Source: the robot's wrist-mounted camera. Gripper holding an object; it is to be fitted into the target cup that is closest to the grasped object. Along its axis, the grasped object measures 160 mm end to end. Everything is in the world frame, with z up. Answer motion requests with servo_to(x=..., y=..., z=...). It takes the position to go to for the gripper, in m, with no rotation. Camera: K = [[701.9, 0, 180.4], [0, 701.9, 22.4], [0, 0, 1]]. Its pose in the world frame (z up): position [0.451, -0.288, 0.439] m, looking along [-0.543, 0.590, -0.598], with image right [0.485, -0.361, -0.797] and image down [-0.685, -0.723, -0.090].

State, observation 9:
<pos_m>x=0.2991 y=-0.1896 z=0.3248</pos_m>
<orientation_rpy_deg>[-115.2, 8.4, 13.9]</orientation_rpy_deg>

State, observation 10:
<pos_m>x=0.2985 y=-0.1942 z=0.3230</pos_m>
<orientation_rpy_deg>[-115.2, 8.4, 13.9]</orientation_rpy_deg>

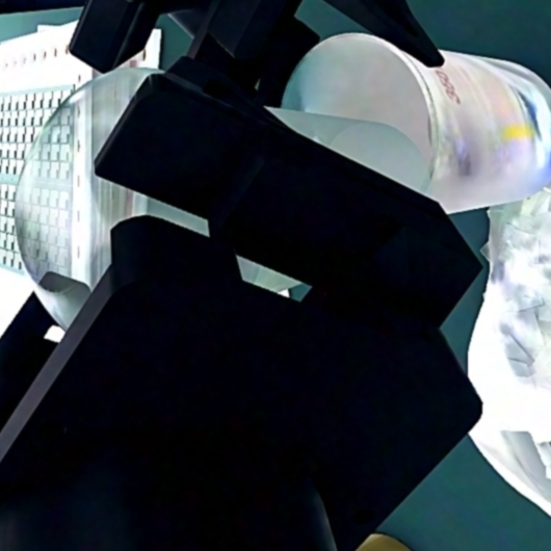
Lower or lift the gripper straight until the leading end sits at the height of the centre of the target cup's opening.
servo_to(x=0.2985, y=-0.1942, z=0.3187)
